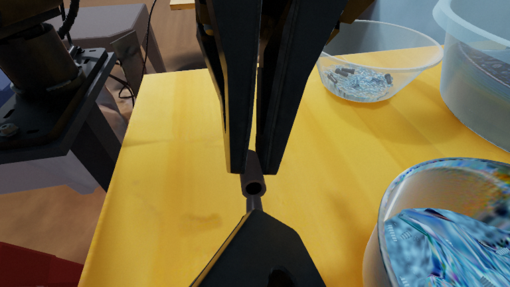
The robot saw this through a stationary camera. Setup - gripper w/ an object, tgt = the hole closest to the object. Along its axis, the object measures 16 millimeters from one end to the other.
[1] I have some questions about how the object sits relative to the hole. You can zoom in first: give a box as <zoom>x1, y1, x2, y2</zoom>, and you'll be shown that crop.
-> <zoom>200, 130, 300, 230</zoom>
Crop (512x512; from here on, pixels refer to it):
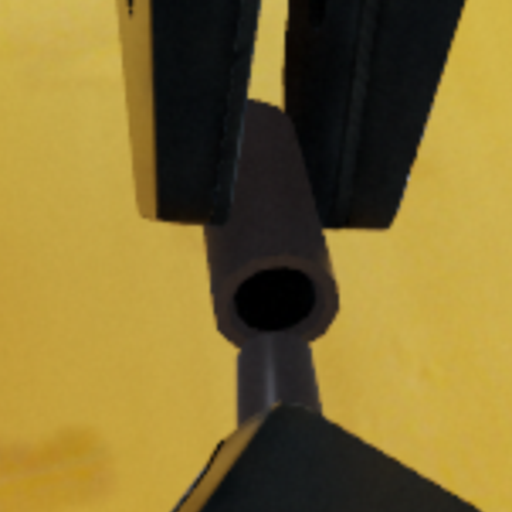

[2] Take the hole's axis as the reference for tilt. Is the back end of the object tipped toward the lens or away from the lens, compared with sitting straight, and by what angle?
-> Away from the lens, 8°

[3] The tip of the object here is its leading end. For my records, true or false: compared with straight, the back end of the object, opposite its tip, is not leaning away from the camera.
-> False

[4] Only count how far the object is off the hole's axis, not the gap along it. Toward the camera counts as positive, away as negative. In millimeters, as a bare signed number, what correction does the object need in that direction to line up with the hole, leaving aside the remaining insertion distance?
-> -2.9
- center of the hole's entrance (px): (277, 305)
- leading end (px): (274, 357)
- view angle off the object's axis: 52 degrees
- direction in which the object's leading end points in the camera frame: [-0.08, -0.61, 0.79]
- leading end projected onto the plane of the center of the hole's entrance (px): (262, 273)
